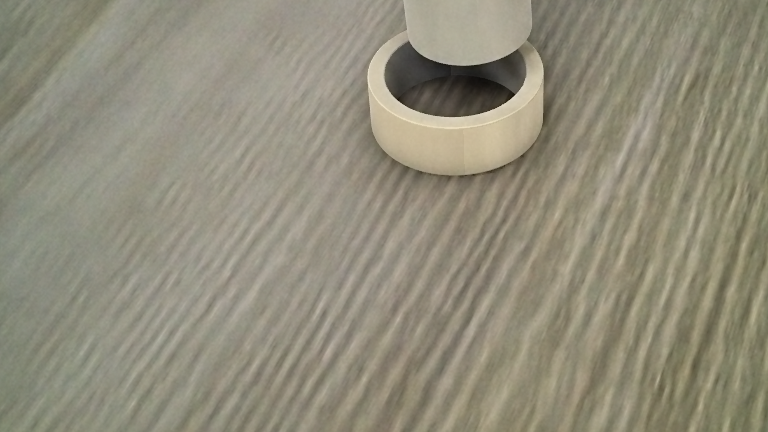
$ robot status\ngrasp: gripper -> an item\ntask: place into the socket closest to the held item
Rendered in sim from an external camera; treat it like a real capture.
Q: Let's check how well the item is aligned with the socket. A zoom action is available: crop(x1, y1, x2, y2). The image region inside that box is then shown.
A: crop(270, 0, 590, 320)
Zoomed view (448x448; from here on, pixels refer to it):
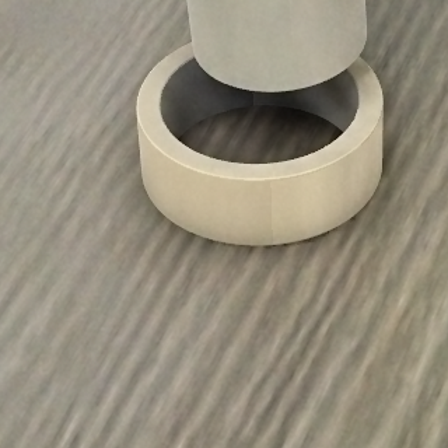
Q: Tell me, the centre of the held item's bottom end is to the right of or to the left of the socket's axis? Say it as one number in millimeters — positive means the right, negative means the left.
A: 4
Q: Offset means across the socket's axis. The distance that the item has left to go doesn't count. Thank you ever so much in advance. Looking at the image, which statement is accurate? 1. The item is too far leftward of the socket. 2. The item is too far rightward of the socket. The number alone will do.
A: 2
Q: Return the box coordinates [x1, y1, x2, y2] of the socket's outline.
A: [161, 40, 358, 162]
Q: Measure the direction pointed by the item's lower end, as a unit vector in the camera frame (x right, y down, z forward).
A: [0.11, 0.72, 0.68]
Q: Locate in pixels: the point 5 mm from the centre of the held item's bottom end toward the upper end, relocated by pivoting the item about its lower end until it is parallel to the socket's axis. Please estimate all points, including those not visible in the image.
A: (278, 14)
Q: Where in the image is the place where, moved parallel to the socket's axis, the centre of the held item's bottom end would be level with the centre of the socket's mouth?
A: (280, 65)
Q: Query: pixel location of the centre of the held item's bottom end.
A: (279, 39)
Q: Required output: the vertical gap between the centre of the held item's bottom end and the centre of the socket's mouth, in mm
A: 5
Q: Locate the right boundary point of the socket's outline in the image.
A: (359, 95)
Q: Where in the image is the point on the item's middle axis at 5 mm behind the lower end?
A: (277, 14)
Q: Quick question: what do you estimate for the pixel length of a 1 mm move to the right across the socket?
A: 6.1
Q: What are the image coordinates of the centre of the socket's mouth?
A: (259, 99)
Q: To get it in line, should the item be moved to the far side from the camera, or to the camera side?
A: To the camera side, 9 mm.
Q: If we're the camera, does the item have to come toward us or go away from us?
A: toward us
